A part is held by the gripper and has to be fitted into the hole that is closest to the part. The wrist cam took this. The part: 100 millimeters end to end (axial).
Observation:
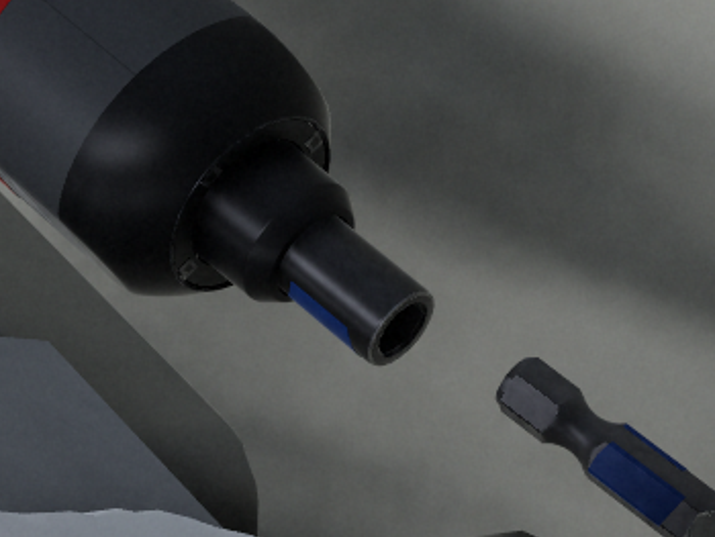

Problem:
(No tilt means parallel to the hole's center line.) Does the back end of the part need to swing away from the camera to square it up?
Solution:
No
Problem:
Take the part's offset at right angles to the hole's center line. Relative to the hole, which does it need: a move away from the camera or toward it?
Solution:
away
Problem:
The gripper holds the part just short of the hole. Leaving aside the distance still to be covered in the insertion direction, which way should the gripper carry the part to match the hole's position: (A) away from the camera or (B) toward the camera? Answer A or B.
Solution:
A
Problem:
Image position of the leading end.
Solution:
(511, 378)
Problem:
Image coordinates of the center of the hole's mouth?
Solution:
(402, 329)
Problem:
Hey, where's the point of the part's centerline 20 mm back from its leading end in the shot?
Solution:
(662, 493)
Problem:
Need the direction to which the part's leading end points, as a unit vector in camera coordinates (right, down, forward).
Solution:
[-0.77, -0.57, 0.28]
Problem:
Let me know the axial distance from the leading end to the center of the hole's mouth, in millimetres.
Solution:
14.7 mm
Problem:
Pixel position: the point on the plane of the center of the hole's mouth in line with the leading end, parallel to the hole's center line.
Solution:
(413, 297)
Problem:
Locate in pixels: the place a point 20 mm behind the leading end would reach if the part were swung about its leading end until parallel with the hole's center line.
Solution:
(655, 495)
